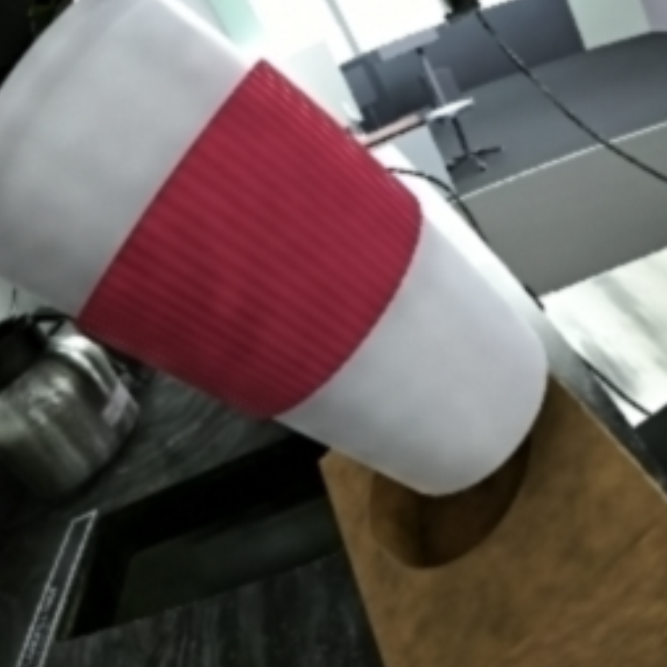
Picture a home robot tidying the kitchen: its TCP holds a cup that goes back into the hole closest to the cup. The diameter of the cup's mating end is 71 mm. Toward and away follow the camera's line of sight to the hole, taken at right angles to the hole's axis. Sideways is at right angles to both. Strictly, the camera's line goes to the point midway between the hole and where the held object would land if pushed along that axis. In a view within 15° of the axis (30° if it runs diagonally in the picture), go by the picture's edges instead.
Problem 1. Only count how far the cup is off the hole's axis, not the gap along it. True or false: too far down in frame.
False
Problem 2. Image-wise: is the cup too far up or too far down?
Too far up
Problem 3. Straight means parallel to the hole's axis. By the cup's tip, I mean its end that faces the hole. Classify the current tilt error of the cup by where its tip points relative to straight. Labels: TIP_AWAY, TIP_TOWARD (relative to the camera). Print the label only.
TIP_TOWARD
